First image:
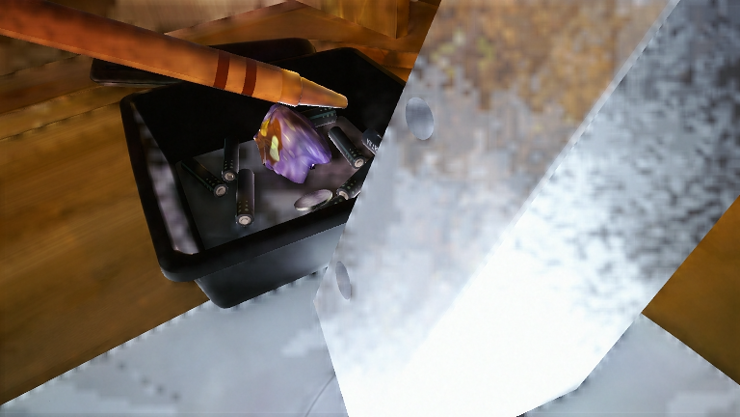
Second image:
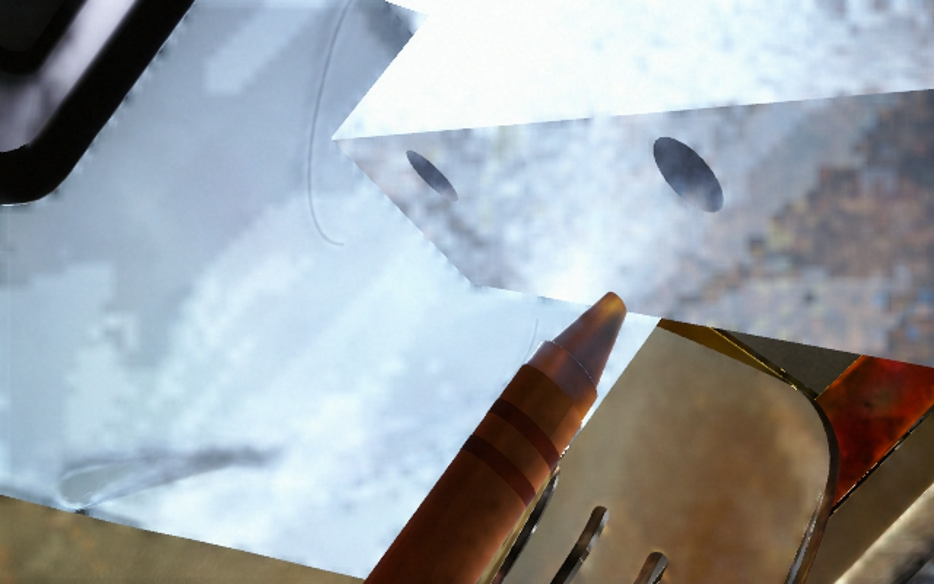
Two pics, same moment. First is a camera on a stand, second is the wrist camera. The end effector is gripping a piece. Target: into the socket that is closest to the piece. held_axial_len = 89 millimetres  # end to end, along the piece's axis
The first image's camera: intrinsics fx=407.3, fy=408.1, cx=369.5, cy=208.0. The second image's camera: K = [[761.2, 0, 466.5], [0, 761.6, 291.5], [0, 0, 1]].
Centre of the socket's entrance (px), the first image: (418, 117)
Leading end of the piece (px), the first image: (345, 102)
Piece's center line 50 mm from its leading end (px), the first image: (61, 26)
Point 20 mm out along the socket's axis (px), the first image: (342, 102)
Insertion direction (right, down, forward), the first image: [0.87, 0.05, 0.49]
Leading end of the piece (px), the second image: (618, 301)
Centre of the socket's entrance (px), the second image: (688, 176)
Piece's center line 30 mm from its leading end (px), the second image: (473, 508)
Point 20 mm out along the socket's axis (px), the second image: (612, 300)
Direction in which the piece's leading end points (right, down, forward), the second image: [0.58, -0.73, 0.36]
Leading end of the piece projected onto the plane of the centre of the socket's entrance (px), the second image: (692, 178)
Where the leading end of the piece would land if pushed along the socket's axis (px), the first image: (420, 117)

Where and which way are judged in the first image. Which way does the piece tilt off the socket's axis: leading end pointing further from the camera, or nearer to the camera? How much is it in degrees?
Nearer, 5.0 degrees

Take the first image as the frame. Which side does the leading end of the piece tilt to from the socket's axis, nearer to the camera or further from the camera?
Nearer

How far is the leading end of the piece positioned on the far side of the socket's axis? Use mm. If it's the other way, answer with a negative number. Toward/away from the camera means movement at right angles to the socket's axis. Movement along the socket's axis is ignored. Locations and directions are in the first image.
-0.6

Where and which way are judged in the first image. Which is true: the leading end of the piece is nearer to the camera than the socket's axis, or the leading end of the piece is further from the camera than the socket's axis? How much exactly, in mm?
Nearer, 0.6 mm

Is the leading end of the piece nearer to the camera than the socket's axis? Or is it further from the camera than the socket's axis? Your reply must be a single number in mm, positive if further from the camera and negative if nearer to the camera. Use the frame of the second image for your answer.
0.1

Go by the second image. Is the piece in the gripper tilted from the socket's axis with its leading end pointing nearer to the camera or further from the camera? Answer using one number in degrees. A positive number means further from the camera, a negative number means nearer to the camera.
5.0
